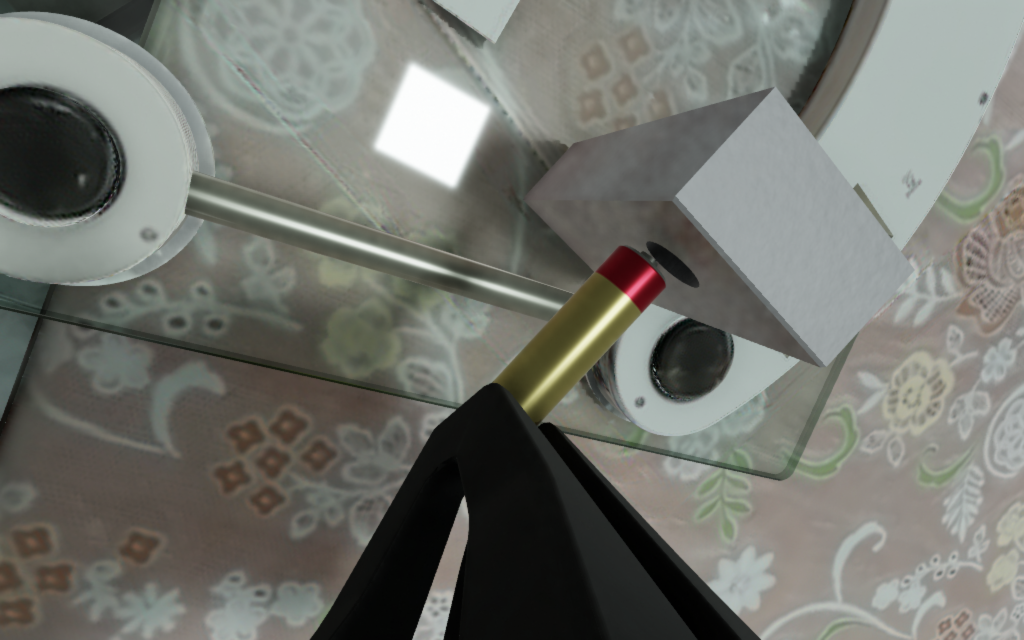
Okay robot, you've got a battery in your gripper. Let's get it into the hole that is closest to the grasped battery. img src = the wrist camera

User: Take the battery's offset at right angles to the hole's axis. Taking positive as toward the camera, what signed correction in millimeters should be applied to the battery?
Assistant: -4.6 mm
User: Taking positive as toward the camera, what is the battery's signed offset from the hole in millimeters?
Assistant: +4.6 mm
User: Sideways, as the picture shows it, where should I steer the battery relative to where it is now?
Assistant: Further right
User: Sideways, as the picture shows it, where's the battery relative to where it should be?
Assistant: Too far left
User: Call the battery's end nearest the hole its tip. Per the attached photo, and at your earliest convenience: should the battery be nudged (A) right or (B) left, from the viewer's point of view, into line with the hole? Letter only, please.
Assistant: A
